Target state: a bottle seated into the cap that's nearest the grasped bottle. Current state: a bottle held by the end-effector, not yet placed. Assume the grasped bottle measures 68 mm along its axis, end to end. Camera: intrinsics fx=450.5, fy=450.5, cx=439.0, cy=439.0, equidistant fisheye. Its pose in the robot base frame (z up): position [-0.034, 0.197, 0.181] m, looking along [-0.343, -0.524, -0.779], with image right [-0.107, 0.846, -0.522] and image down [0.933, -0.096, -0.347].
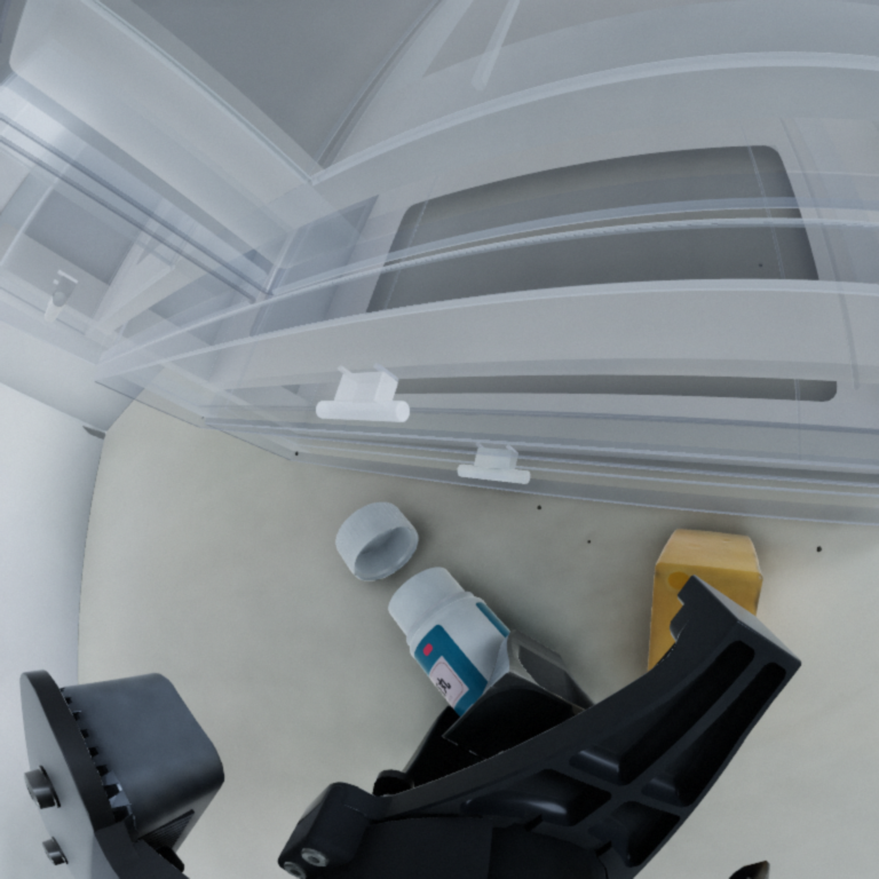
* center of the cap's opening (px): (386, 554)
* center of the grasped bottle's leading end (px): (419, 592)
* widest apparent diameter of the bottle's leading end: 71 px
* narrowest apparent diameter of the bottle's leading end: 32 px
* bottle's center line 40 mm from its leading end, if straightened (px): (476, 663)
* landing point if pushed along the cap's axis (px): (387, 552)

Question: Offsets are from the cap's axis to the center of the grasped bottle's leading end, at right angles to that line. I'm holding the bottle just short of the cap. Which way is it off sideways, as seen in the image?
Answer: Right.

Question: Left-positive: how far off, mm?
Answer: -1.1 mm

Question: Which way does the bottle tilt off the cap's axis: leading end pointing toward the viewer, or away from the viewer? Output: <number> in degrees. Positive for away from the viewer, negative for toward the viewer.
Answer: 1

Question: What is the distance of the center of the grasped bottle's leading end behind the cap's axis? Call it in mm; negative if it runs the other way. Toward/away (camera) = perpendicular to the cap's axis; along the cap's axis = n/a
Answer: -1.4

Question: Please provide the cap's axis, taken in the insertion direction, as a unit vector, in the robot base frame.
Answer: [-0.65, -0.76, 0.00]

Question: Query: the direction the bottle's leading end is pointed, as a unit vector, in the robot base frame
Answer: [-0.64, -0.77, -0.01]
